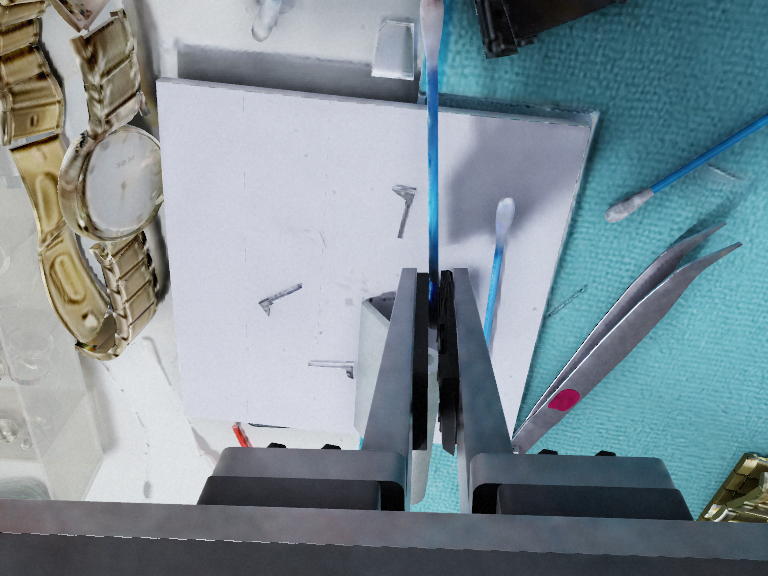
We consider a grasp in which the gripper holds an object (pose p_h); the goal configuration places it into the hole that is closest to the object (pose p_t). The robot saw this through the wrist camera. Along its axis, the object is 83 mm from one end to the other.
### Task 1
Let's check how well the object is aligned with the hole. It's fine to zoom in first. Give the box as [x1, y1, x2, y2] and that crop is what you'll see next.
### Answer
[360, 250, 530, 420]
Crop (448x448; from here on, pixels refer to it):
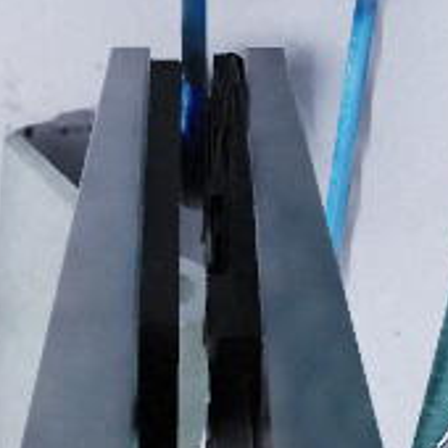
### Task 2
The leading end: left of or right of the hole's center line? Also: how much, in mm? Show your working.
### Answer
Leading end at (195, 207), hole at (166, 287)
Gap along the axis ≈ 11.4 mm
Pushed straight in, it lands at (184, 297)
Its miss has a component of 19.2 px right
Scale that way ≈ 9.6 px/mm
Offset = 19.2 / 9.6 = 2.0 mm
Final answer: 2.0 mm right
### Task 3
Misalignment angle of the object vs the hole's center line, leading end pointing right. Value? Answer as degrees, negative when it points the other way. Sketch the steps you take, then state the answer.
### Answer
Leading end at (195, 207)
20 mm back along its center line: (195, 28)
If it were straight, that would be at (218, 33)
The difference has a component of 23.6 px left
At about 10.54 px/mm, that's 23.6 / 10.54 = 2.2 mm
Its back end leans asin(2.2 / 20) = 6° that way, so its leading end points right
Final answer: +6
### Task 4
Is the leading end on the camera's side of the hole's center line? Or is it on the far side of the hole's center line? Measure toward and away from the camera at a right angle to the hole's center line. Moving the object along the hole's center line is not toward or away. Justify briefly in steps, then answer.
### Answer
Leading end at (195, 207), hole at (166, 287)
Gap along the axis ≈ 11.4 mm
Pushed straight in, it lands at (184, 297)
Its miss has a component of 8.2 px towards the camera
Scale that way ≈ 5.74 px/mm
Offset = 8.2 / 5.74 = 1.4 mm
Final answer: Camera's side
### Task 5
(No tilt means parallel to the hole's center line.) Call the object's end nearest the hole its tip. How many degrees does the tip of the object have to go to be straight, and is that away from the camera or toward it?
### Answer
2°, away from the camera
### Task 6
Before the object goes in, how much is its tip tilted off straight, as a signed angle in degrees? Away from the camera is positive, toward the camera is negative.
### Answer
-2°
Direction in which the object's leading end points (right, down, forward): [0.04, 0.88, 0.47]
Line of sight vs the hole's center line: 53°
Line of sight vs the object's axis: 59°
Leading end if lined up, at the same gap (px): (177, 196)
